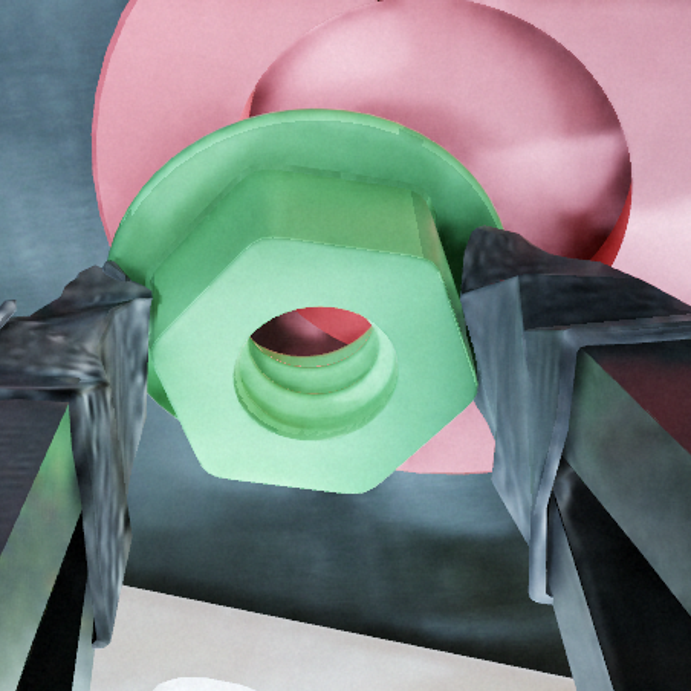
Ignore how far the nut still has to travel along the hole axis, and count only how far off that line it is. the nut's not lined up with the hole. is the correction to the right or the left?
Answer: to the right
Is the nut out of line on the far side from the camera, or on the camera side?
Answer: On the far side from the camera, 5.1 mm.
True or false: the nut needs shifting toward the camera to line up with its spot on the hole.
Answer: True
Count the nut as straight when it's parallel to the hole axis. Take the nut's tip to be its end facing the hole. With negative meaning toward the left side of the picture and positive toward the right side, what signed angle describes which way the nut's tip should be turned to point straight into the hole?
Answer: +13.9°
